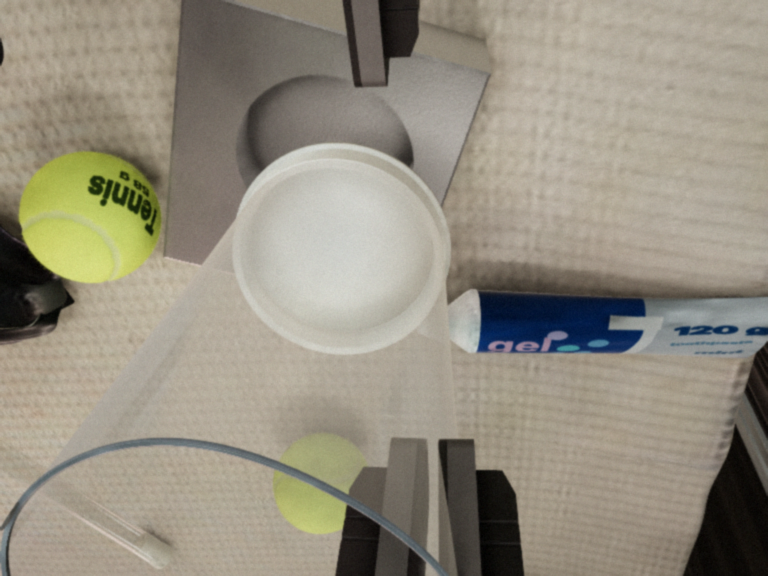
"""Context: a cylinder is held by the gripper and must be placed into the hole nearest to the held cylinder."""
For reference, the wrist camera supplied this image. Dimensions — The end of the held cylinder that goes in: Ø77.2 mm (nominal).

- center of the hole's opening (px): (324, 162)
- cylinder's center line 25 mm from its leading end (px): (331, 277)
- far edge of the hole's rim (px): (308, 233)
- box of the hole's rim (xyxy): [236, 74, 413, 236]
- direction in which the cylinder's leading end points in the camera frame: [0.08, -0.44, 0.89]
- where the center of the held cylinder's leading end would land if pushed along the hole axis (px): (361, 154)
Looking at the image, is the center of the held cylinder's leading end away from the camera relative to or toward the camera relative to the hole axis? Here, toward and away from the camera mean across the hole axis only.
toward
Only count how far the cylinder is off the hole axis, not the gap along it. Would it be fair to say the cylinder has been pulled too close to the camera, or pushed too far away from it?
pulled
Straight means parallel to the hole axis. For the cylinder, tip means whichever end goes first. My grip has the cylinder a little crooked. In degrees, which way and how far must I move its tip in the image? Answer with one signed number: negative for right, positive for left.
3.9°
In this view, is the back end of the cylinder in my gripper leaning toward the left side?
Yes
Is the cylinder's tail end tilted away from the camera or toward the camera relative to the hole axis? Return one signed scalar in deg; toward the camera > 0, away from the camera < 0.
11.1
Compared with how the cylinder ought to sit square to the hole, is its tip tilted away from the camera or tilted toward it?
Away from the camera
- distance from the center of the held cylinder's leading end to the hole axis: 16.9 mm
